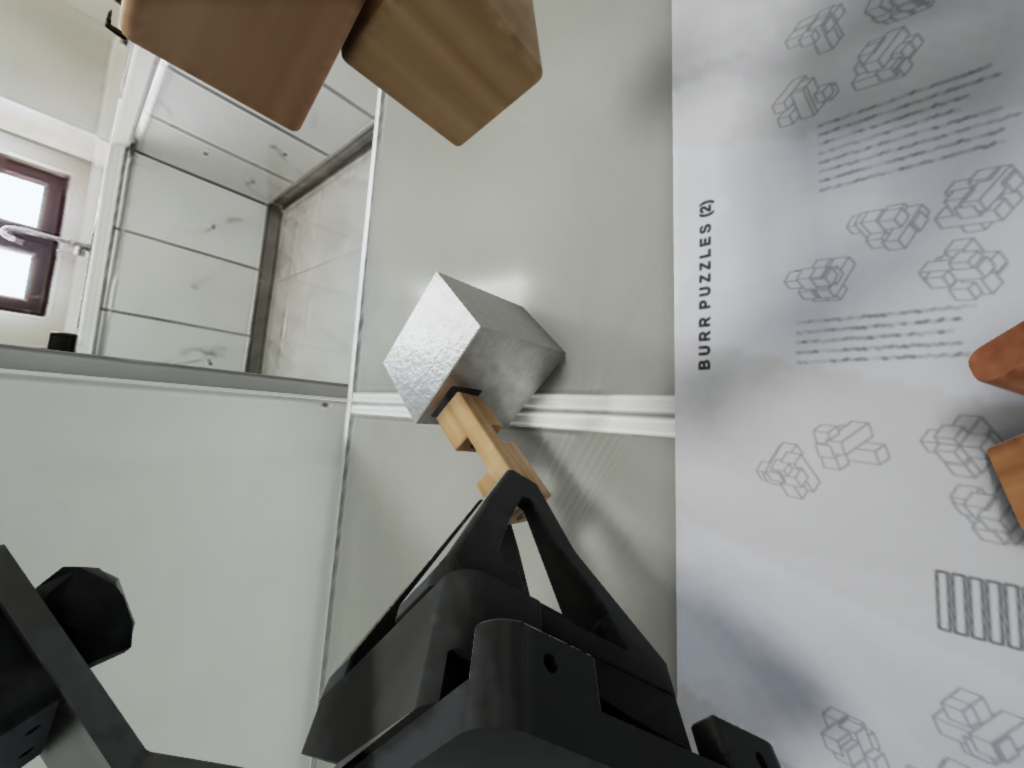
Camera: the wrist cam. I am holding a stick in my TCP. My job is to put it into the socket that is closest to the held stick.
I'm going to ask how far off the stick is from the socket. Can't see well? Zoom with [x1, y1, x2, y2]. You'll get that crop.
[410, 380, 540, 510]
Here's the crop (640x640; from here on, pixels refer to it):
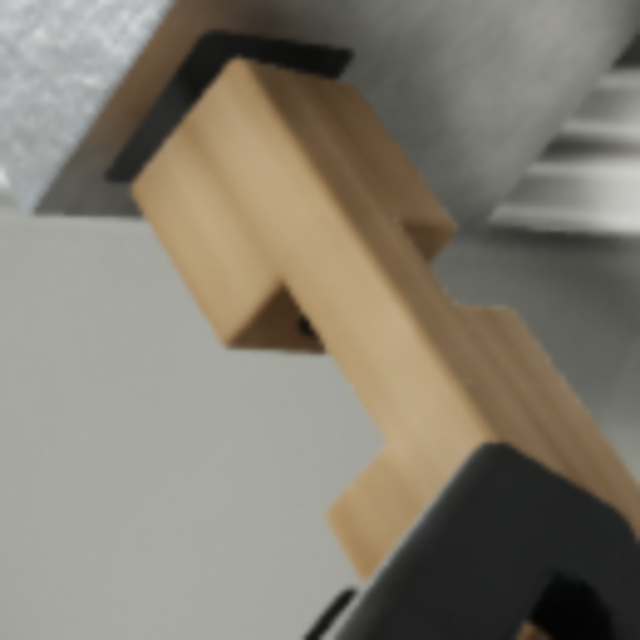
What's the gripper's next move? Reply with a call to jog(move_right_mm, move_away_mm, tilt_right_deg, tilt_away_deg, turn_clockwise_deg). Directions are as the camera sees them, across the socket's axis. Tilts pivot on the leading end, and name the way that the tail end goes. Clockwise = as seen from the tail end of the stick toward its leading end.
jog(0.0, -0.5, -1, 0, -6)
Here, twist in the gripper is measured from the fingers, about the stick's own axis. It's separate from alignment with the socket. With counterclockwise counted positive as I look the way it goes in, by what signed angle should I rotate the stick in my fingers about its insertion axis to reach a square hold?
5.6°
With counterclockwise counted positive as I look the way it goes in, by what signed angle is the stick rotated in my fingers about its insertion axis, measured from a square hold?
-5.6°
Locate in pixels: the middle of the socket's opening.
[231, 115]
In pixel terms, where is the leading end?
[242, 133]
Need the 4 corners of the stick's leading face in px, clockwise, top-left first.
[231, 51], [357, 80], [252, 207], [122, 188]
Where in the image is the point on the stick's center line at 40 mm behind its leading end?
[443, 441]
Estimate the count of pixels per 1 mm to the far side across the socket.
5.6
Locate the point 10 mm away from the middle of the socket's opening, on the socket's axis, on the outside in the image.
[275, 185]
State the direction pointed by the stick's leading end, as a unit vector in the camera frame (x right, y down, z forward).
[-0.52, -0.66, 0.53]
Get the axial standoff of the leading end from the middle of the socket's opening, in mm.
2 mm
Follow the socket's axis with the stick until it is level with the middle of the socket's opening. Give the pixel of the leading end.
[232, 117]
